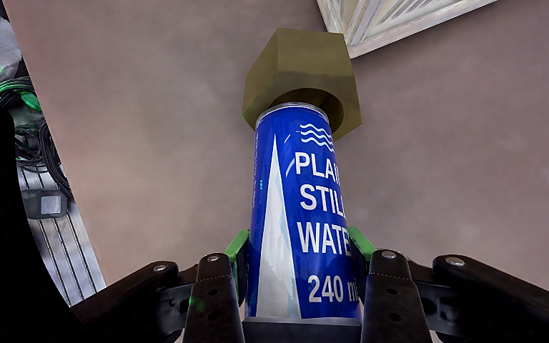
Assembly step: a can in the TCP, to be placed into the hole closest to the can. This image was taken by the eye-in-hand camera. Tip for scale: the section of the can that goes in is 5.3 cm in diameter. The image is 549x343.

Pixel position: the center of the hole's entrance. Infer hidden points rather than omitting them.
(303, 120)
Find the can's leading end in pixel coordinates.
(291, 128)
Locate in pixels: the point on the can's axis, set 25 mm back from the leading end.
(293, 157)
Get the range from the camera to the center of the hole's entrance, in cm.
15.4 cm
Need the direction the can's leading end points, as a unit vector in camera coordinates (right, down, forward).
[0.00, -0.87, 0.49]
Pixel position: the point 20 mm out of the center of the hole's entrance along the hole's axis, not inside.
(305, 143)
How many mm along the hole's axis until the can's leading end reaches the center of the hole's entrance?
2.2 mm
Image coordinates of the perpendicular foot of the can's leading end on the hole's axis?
(303, 123)
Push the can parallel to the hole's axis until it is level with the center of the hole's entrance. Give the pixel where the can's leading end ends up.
(291, 125)
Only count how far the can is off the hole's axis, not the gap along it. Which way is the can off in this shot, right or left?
It's off to the left.
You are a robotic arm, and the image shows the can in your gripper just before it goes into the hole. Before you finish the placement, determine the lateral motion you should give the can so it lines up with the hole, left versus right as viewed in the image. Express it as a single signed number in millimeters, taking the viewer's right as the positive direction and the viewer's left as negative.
+8.4 mm
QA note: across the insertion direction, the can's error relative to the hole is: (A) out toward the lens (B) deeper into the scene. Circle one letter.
B
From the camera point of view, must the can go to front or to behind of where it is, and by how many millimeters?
To front, 4.1 mm
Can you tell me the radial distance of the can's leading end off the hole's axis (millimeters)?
9.3
